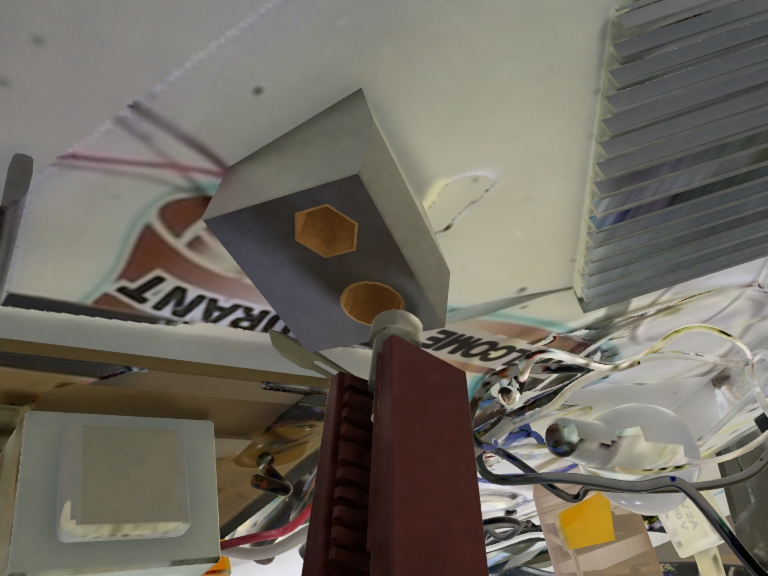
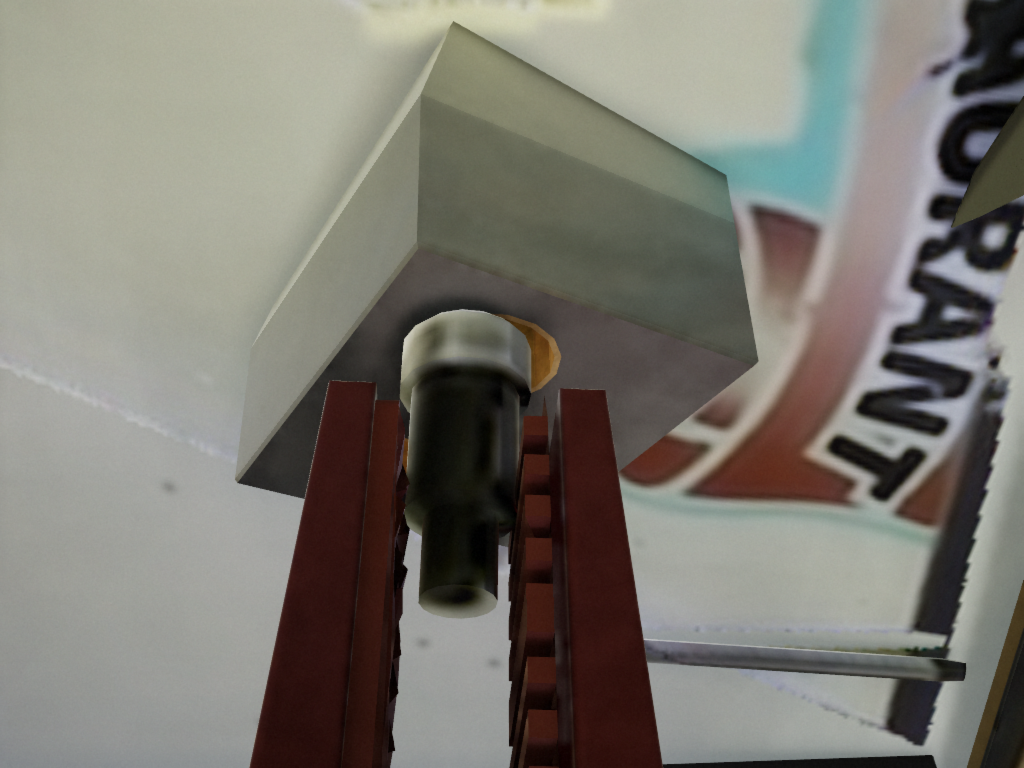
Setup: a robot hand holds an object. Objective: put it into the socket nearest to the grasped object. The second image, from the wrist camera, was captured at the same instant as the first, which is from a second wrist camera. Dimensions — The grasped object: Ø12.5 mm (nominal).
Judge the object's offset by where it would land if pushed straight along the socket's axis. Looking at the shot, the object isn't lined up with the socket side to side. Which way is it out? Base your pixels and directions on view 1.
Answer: Right

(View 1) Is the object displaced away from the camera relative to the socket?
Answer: Yes

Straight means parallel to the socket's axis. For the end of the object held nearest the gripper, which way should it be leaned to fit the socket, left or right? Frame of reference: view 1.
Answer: left
